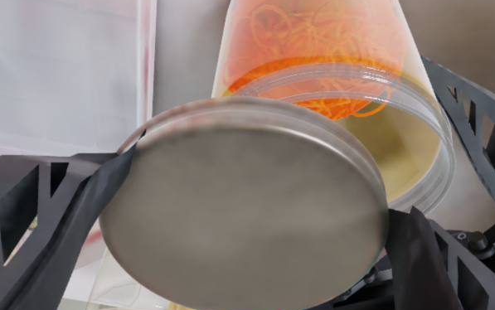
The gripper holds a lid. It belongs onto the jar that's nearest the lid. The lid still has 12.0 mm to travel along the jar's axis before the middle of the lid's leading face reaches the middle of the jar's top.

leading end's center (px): (245, 214)
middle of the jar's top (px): (324, 188)
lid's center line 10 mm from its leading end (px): (243, 240)
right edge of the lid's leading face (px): (384, 212)
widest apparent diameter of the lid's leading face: 281 px
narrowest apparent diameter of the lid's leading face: 199 px
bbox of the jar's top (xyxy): [199, 93, 455, 249]
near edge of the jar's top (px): (334, 92)
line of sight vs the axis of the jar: 53.9 deg
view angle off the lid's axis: 46.8 deg
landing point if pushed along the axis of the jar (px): (248, 182)
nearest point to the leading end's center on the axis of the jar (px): (326, 220)
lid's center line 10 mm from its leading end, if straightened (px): (243, 244)

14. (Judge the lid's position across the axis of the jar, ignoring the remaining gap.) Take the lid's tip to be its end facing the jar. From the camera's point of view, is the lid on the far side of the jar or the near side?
The near side

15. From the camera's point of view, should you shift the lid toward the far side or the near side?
The far side

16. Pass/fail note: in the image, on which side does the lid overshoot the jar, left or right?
Left

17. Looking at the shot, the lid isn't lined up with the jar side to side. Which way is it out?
Left

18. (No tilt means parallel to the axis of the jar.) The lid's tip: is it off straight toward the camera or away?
Away, by 10.7°.

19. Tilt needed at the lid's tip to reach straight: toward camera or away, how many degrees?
Toward, 10.7°

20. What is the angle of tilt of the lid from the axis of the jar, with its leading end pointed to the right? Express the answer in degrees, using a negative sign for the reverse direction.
-1.6

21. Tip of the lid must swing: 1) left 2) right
2
